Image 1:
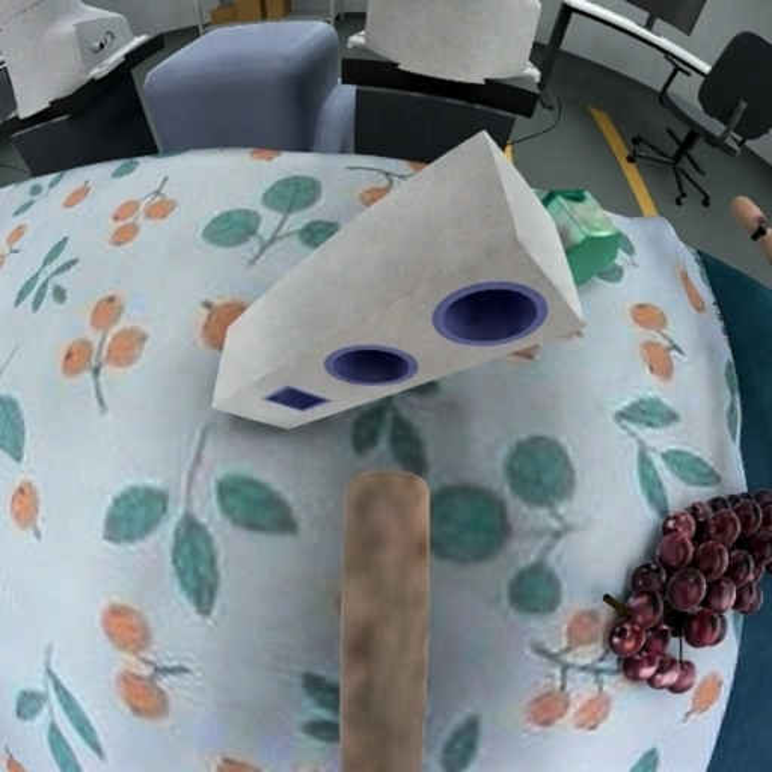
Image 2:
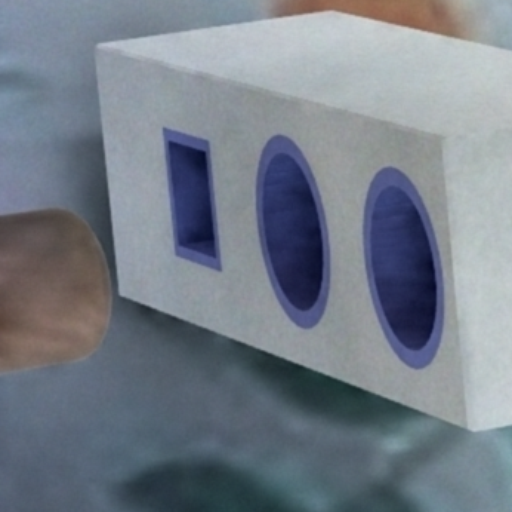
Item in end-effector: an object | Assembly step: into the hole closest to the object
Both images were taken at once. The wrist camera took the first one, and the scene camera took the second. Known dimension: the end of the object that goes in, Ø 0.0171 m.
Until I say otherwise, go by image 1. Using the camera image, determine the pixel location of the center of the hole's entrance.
x=370, y=367
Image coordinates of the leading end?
x=387, y=470
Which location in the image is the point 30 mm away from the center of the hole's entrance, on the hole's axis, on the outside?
x=366, y=496
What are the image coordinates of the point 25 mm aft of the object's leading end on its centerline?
x=385, y=591
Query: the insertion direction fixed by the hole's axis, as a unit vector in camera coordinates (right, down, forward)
[0.02, -0.92, 0.39]
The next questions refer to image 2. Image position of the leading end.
x=102, y=278
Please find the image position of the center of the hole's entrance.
x=292, y=231
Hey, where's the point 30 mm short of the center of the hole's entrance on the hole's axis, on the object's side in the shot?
x=41, y=272
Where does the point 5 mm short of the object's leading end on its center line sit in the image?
x=59, y=285
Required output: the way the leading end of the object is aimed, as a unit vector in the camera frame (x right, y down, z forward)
[0.89, -0.14, 0.43]
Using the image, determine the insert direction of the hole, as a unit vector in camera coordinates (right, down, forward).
[0.89, -0.15, 0.43]
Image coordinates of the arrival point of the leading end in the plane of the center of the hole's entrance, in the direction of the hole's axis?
x=310, y=244
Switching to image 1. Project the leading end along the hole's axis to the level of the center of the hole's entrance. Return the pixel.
x=389, y=362
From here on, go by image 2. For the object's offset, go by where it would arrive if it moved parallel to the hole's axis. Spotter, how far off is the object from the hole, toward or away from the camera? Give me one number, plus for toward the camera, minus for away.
+5.1 mm
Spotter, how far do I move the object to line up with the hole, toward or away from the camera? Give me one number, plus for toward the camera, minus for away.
-5.1 mm
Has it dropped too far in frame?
Yes
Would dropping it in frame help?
No
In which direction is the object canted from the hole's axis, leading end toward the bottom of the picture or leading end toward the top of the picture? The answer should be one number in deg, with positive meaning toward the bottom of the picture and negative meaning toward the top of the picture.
0
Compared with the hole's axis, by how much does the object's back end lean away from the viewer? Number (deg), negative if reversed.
0
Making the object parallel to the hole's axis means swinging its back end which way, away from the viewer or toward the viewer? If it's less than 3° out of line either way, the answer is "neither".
neither
